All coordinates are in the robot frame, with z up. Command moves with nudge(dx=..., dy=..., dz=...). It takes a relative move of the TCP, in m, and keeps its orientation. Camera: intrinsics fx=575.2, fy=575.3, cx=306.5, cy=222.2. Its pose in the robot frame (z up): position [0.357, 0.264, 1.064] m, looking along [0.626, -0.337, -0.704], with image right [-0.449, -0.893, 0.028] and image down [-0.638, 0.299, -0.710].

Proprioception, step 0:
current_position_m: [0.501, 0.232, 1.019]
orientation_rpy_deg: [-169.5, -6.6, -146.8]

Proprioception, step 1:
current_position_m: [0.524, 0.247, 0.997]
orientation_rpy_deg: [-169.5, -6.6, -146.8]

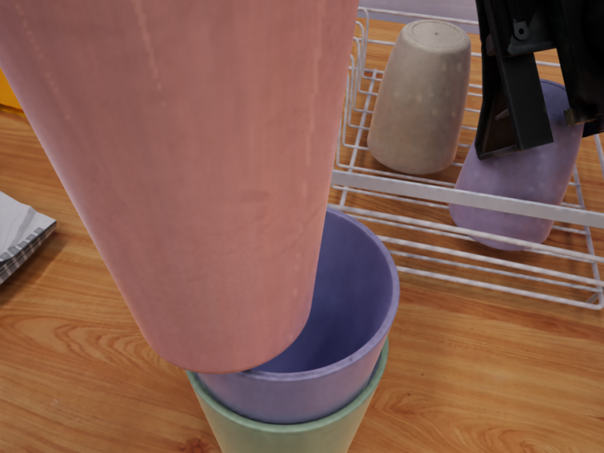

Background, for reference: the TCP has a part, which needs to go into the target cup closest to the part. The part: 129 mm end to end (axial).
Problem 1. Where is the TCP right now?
[0.524, 0.247, 0.997]
